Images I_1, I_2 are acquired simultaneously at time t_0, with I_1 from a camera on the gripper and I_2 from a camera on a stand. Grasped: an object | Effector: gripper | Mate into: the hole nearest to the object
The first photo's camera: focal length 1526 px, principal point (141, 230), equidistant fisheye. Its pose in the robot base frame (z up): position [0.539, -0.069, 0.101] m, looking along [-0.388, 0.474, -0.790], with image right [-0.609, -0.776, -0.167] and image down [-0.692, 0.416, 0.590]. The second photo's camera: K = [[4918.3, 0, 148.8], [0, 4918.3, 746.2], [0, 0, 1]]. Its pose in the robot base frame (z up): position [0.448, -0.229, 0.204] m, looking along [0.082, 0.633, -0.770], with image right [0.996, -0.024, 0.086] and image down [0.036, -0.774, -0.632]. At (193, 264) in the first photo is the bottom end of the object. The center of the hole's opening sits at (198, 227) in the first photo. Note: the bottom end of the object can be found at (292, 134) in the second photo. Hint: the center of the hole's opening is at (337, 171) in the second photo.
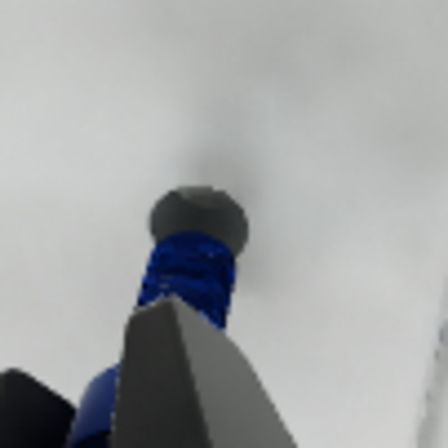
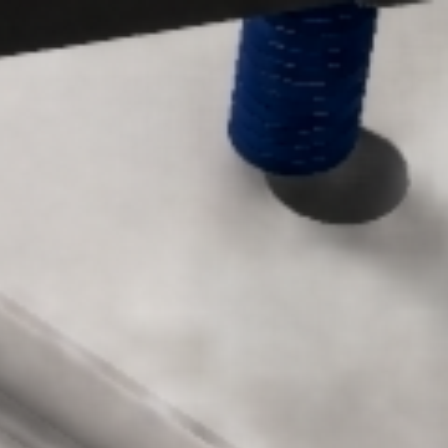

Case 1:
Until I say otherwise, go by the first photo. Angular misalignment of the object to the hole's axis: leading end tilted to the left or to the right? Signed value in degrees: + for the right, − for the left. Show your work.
Leading end at (193, 264)
10 mm back along its center line: (176, 334)
If it were straight, that would be at (176, 335)
The difference has a component of 0.5 px to the left
At about 11.69 px/mm, that's 0.5 / 11.69 = 0.0 mm
Its tail end leans asin(0.0 / 10) = 0° that way
Final answer: 0
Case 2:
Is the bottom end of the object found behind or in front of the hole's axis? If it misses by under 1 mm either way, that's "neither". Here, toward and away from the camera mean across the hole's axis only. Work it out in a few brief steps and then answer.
The first photo: leading end at (193, 264), hole at (198, 227)
The second photo: leading end at (292, 134), hole at (337, 171)
Let g be the gap along the axis, d the offset away from the first photo's camera, and s the offset to the right in the first photo
s ≈ 0.3 mm
In the first photo it looks 3.3 mm out along the axis: 0.6 g + 0.8 d = 3.3
In the second photo it looks -3.1 mm across the axis (right is positive): -0.79 d - 0.62 s = -3.1
Solving: g = 0.6 mm, d = 3.7 mm
Final answer: Behind
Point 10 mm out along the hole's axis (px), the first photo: (182, 297)
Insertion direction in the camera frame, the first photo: [0.17, -0.59, 0.79]
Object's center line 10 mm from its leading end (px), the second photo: (310, 14)
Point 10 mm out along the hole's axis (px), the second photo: (356, 52)
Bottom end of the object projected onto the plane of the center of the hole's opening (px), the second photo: (291, 140)
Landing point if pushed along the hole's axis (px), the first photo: (194, 260)
